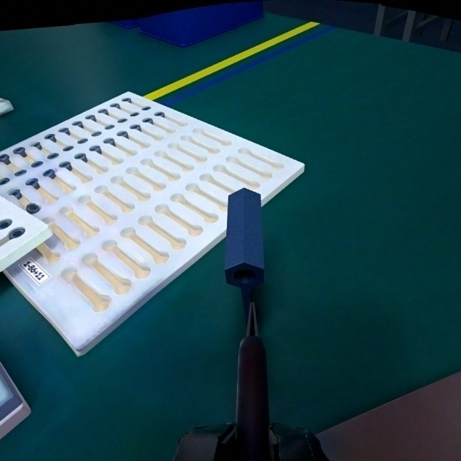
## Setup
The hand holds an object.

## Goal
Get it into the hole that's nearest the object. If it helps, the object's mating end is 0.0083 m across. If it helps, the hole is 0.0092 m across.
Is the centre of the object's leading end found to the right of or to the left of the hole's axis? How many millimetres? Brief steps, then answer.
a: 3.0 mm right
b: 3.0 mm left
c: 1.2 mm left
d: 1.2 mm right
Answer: Leading end at (252, 302), hole at (244, 276)
Gap along the axis ≈ 13.2 mm
Pushed straight in, it lands at (251, 275)
Its miss has a component of 7.2 px to the right
Scale that way ≈ 2.43 px/mm
Offset = 7.2 / 2.43 = 3.0 mm
Answer: a

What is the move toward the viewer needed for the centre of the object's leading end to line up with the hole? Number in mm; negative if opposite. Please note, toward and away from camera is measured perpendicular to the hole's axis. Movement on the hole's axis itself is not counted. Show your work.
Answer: Leading end at (252, 302), hole at (244, 276)
Gap along the axis ≈ 13.2 mm
Pushed straight in, it lands at (251, 275)
Its miss has a component of 0.9 px toward the viewer
Scale that way ≈ 1.51 px/mm
Offset = 0.9 / 1.51 = 0.6 mm
Answer: -0.6

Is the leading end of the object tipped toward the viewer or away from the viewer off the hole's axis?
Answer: away
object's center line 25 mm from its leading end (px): (252, 349)
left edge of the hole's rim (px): (233, 276)
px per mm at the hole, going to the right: 2.4
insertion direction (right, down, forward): [0.03, -0.71, 0.71]
